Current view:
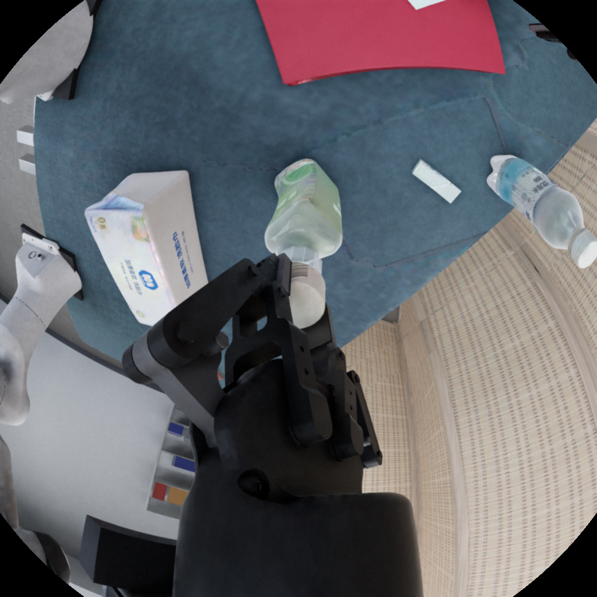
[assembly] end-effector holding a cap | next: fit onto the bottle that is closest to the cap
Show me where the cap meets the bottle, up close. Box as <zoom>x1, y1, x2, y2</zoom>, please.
<zoom>250, 230, 350, 330</zoom>
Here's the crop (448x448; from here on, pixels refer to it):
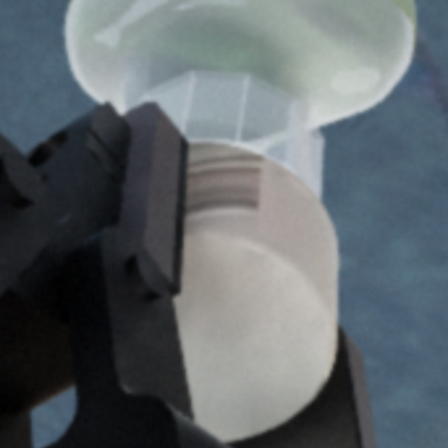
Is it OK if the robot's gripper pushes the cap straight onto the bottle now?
Not yet. Tilt the cap's tail end 9° away from the camera, pivoting on its leading end. Then guide it straight on.
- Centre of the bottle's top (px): (210, 222)
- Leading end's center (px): (204, 257)
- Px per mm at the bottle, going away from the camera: 4.9
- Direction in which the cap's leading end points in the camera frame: [0.07, -0.62, 0.78]
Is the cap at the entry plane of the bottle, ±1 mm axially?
No
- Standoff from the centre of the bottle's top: 7.0 mm
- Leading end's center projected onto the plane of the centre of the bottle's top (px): (209, 224)
